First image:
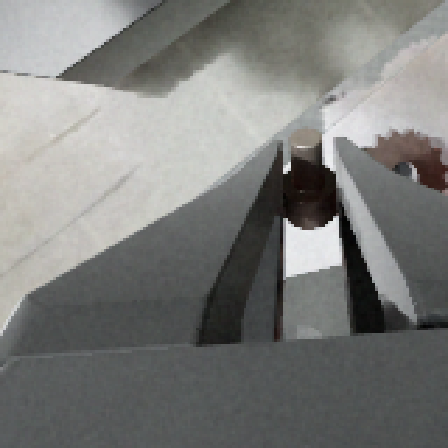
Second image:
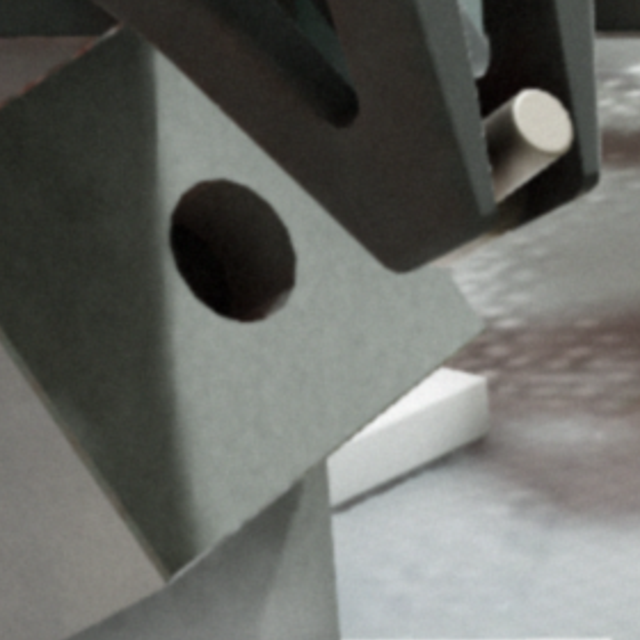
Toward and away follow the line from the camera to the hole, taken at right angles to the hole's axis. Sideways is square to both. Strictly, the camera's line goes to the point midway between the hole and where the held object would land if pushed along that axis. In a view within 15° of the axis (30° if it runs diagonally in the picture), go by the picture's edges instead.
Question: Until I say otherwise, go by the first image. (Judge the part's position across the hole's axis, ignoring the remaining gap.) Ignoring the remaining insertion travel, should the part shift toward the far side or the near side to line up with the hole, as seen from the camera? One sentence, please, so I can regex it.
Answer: It should shift toward the near side.
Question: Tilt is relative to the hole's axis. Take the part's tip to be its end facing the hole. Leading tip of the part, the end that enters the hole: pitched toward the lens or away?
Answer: Away
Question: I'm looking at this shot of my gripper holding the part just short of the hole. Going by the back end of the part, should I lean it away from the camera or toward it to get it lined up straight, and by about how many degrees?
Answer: Away from the camera, 4.6°
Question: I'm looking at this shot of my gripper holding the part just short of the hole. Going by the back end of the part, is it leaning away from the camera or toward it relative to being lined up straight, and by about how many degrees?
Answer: Toward the camera, 4.6°
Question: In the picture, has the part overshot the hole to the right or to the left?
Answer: It has overshot to the right.
